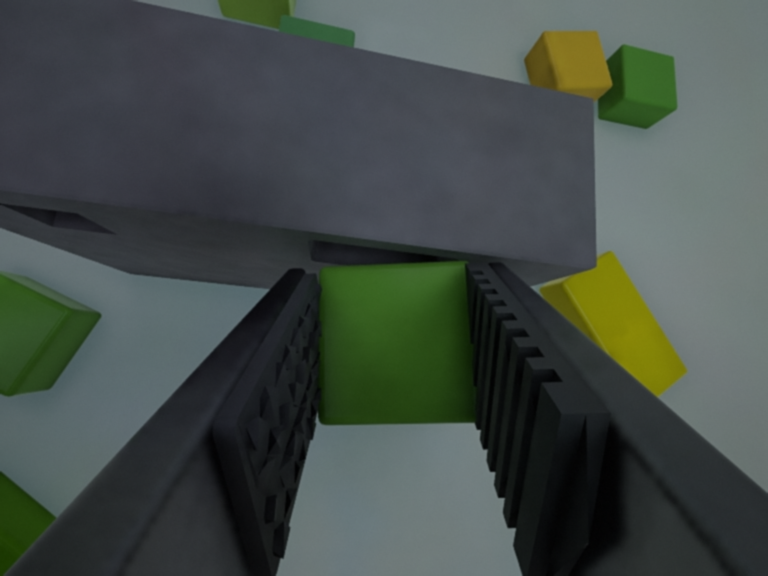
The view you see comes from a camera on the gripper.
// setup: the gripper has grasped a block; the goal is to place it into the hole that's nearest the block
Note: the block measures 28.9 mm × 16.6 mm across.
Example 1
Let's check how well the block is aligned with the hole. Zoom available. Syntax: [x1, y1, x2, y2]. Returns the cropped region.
[240, 230, 560, 550]
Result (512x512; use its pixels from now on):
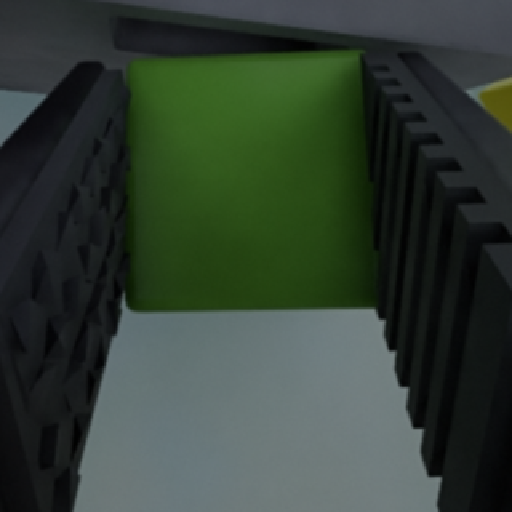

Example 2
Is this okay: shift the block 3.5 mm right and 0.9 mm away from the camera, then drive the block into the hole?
Not yet. That move goes the wrong way. Tilt the block's back end 6° left, pivoting on its leading end. Roll it 13° clockwise, as seen from its back end. Move the block 3.5 mm left and 0.9 mm away from the camera. Then guide it straight in.

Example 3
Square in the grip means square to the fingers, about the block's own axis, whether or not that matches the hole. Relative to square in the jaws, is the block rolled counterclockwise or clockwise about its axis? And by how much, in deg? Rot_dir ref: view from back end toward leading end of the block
Counterclockwise, 2°

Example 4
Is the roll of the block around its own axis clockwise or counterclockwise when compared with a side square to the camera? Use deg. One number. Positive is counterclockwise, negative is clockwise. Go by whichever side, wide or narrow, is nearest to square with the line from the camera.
1

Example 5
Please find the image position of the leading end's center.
(248, 67)

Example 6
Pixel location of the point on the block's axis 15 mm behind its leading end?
(252, 183)

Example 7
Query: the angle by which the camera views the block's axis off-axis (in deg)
77°

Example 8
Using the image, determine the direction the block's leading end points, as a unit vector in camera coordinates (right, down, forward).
[-0.03, -0.98, 0.18]

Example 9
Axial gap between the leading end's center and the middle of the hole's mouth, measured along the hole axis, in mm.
2.5 mm

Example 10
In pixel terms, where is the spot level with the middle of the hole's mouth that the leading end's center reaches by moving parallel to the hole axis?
(250, 49)
